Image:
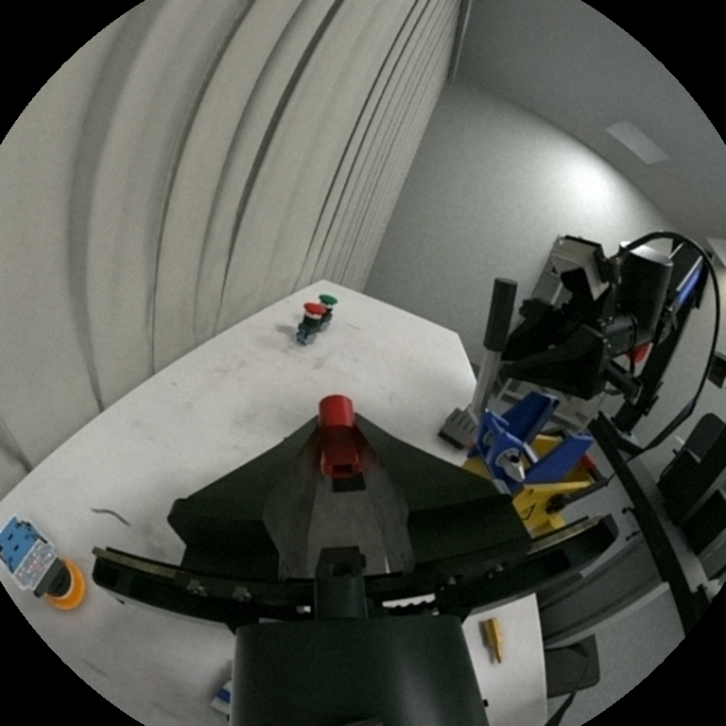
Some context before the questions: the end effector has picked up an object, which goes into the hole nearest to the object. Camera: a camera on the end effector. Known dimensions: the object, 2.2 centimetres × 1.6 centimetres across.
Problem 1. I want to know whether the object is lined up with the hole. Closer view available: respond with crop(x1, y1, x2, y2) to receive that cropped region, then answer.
crop(280, 360, 410, 490)
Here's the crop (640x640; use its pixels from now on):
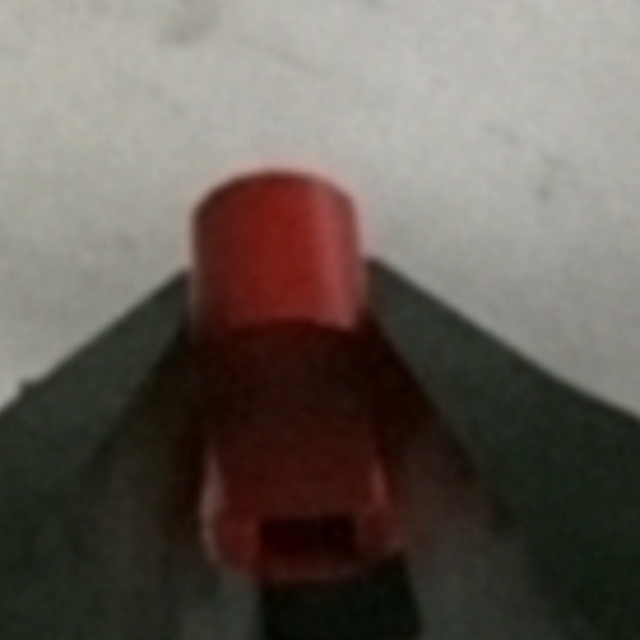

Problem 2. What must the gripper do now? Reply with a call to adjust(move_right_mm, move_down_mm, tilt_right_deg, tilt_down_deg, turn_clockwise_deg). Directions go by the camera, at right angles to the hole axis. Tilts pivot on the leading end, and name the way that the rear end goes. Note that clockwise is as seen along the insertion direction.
adjust(0.7, 5.9, -6, 13, 2)

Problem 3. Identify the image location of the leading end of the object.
(305, 521)

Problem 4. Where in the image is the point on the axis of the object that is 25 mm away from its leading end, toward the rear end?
(294, 425)

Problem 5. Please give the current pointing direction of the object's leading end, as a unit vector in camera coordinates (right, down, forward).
[-0.01, 0.70, 0.72]

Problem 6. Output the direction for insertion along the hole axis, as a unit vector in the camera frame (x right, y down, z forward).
[0.09, 0.52, 0.85]

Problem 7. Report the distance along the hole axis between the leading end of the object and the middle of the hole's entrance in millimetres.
Hard to tell when looking along the axis: roughly 0 to 19 mm. A look from the side would settle it.

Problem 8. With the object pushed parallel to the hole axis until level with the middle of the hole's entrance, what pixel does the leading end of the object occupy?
(312, 529)

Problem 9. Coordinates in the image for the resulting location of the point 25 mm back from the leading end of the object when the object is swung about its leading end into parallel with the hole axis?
(268, 475)

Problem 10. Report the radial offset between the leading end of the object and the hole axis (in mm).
6.0
